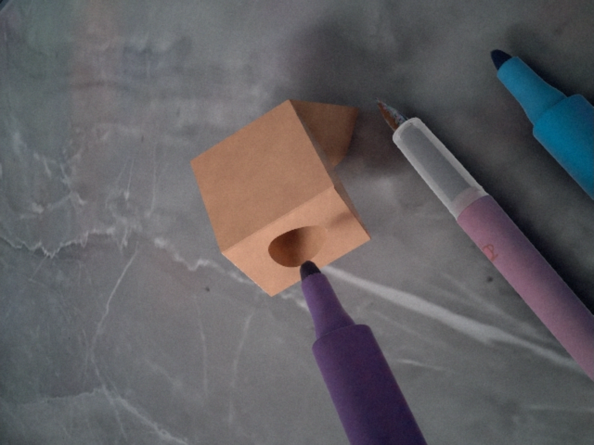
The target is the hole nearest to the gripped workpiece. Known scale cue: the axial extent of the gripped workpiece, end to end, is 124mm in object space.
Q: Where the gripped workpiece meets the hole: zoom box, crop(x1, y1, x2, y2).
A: crop(160, 130, 450, 420)
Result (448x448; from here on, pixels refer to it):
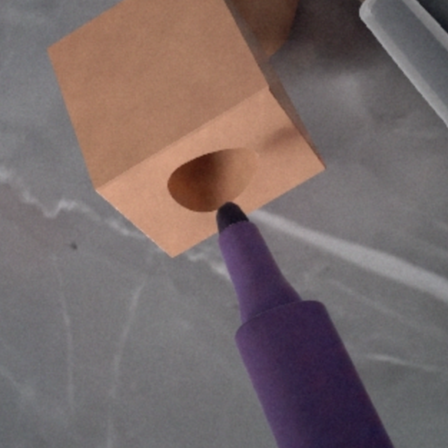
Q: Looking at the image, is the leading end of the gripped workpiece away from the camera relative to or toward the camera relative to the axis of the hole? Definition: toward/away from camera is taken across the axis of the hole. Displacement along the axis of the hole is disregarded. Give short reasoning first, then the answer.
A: Leading end at (225,202), hole at (213,180)
Gap along the axis ≈ 9.2 mm
Pushed straight in, it lands at (207,163)
Its miss has a component of 17.4 px toward the camera
Scale that way ≈ 3.29 px/mm
Offset = 17.4 / 3.29 = 5.3 mm
Final answer: toward
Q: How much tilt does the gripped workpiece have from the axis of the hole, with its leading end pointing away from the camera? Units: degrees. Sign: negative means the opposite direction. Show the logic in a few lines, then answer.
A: If it were straight, the gripped workpiece would be seen about 55° from end-on
It's seen about 55° from end-on
Its back end leans 55 - 55 = 0°
Final answer: 0
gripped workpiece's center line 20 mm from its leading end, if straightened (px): (266,295)
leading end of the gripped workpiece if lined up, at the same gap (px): (230,218)
